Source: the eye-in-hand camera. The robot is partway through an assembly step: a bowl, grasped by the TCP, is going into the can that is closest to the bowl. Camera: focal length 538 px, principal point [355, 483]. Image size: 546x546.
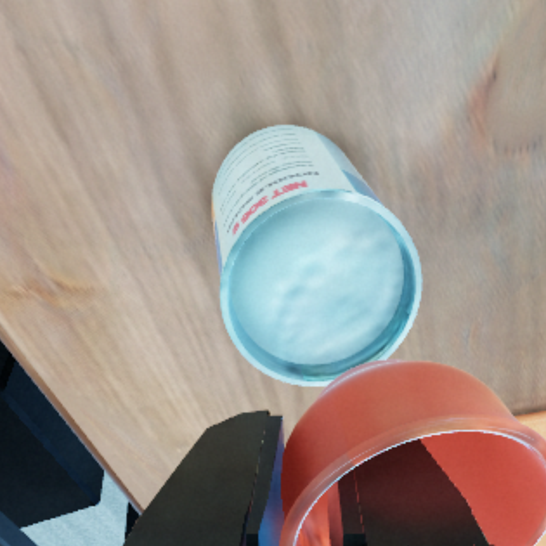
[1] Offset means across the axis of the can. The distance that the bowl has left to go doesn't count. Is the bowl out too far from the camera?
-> No
